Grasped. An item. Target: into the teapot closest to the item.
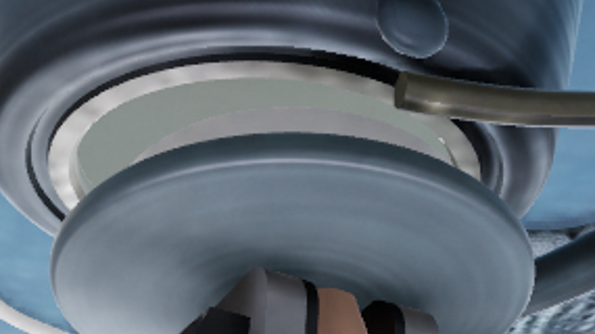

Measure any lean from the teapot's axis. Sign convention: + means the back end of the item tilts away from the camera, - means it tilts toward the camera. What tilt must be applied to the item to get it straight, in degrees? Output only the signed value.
+7
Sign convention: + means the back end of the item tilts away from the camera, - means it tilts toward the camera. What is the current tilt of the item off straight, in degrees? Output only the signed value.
-7
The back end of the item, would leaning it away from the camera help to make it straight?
Yes
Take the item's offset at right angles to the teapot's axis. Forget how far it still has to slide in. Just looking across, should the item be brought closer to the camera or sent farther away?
farther away
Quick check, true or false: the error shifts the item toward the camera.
True
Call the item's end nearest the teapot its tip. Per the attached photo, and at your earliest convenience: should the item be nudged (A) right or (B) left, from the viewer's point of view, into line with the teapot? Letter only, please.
B
